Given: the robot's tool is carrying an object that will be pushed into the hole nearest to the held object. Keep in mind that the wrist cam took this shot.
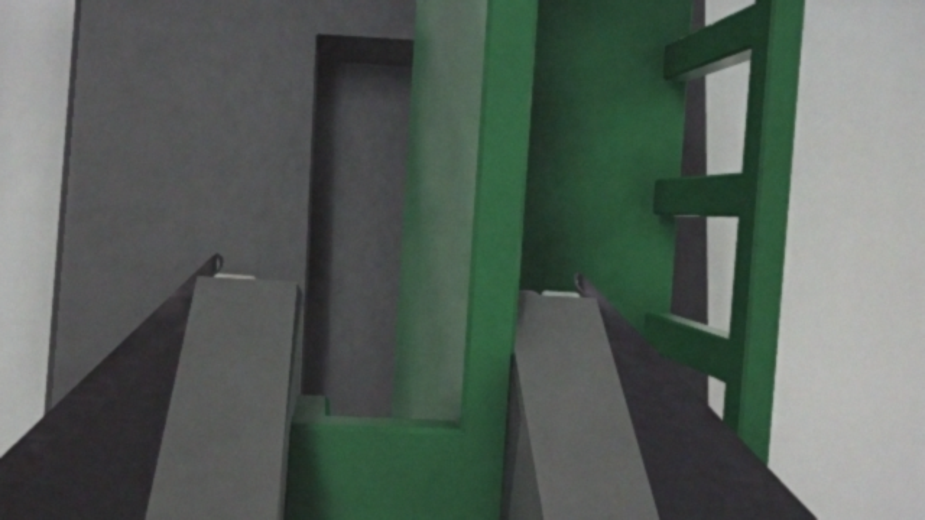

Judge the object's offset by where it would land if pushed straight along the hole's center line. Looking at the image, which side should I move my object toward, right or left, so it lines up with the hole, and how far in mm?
Left, 9 mm
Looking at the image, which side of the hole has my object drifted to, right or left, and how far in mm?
Right, 9 mm
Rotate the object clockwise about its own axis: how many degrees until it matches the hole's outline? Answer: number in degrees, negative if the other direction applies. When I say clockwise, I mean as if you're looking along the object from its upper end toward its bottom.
-1
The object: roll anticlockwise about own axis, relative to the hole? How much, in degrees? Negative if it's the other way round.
-1
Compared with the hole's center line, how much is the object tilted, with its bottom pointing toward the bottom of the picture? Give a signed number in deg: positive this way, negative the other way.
-10
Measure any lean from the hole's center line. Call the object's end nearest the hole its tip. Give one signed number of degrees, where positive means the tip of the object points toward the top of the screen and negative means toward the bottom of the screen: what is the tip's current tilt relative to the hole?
10
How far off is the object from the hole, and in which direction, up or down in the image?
9 mm up
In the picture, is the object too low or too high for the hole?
It's too high in the picture.
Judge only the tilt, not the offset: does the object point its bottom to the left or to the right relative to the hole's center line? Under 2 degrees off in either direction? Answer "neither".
neither
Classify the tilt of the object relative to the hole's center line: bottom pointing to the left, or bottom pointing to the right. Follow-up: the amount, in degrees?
1 degree left
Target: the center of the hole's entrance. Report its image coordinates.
(439, 286)
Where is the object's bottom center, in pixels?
(540, 189)
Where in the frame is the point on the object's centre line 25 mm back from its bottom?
(601, 185)
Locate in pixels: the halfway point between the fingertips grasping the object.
(384, 447)
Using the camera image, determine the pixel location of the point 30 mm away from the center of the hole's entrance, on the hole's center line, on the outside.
(466, 259)
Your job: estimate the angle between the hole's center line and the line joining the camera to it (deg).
8
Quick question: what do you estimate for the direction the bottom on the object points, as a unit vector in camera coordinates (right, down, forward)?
[-0.14, -0.06, 0.99]
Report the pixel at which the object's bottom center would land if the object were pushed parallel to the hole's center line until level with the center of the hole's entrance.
(503, 226)
